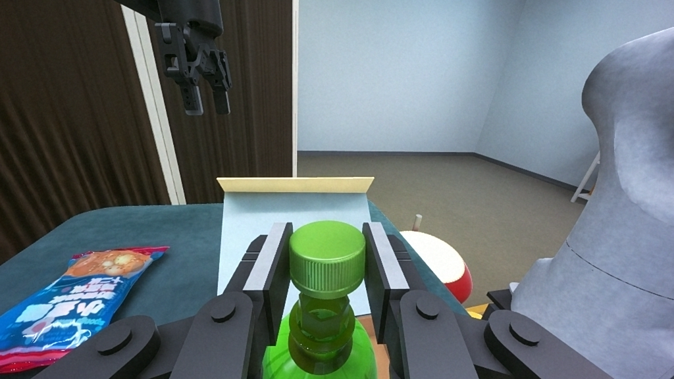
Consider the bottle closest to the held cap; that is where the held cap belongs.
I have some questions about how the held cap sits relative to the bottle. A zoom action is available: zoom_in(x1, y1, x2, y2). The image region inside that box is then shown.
zoom_in(230, 189, 420, 379)
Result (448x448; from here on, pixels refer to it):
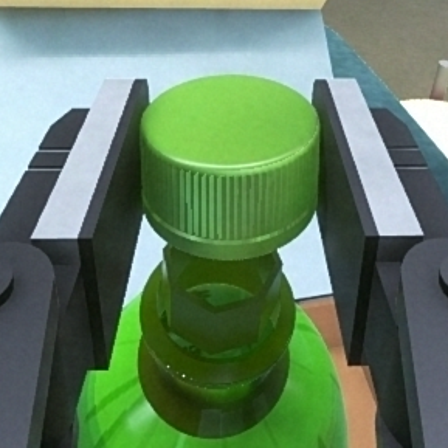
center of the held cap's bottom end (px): (230, 191)
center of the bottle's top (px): (222, 256)
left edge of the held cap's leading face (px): (144, 189)
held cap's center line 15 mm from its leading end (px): (230, 117)
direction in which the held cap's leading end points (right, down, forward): [-0.01, 0.94, 0.34]
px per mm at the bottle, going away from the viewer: 4.2
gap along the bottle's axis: 24.2 mm
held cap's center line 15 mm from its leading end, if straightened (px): (236, 121)
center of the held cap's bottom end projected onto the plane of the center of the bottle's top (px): (222, 286)
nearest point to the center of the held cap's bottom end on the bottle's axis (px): (230, 164)

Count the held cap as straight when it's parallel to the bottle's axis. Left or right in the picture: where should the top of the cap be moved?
Right

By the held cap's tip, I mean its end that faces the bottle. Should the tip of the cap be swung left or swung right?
It should be swung left.

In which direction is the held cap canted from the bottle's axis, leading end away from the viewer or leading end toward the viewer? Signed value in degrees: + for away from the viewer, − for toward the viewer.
-5

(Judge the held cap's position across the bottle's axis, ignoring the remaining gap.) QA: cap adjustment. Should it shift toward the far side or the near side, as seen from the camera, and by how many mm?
Far side, 6.8 mm

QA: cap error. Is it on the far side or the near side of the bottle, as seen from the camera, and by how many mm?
Near side, 6.8 mm
